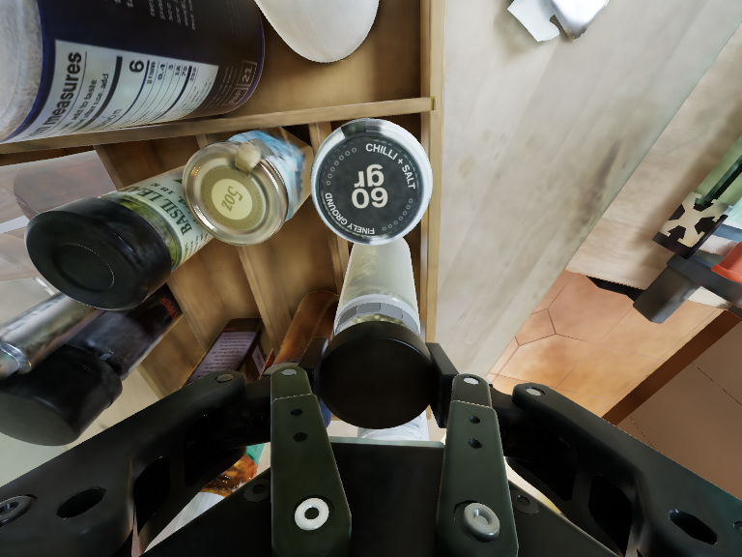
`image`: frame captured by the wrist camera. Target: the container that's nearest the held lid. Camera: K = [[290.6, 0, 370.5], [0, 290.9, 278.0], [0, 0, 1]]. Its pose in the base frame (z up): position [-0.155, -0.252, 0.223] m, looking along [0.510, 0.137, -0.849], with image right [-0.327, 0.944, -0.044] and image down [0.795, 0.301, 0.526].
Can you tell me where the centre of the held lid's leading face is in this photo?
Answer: (376, 367)

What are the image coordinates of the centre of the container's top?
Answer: (376, 345)

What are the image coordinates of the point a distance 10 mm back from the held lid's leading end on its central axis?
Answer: (376, 383)

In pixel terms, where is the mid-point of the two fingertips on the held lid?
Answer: (375, 358)

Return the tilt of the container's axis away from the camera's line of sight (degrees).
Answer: 45°

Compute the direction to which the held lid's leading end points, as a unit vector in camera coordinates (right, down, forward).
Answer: [0.02, -0.39, 0.92]

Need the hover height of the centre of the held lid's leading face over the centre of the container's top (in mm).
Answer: 16.5 mm

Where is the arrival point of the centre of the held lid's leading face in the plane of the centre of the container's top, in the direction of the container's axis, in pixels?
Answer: (377, 342)

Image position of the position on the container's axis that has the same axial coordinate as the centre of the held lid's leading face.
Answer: (375, 370)

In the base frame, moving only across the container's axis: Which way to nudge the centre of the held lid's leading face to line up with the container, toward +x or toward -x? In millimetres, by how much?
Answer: +x, 2.3 mm

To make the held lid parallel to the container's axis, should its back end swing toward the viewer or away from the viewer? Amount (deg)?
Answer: Away, 9°

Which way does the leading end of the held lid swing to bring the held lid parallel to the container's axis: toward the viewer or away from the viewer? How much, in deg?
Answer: Toward, 9°

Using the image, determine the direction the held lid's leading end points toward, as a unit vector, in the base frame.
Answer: [0.16, 0.02, -0.99]

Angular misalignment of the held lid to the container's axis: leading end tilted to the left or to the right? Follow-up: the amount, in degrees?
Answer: Left, 1°

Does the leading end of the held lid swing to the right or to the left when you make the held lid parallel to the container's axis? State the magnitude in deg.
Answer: Right, 1°

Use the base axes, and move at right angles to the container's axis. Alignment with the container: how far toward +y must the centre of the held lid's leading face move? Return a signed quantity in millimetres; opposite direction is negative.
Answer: 0.1

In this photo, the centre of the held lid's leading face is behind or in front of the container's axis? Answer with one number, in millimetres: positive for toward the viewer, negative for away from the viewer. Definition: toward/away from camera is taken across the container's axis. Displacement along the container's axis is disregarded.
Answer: 2.2

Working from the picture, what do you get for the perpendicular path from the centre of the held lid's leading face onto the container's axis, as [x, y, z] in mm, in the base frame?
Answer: [2.3, 0.1, 0.0]
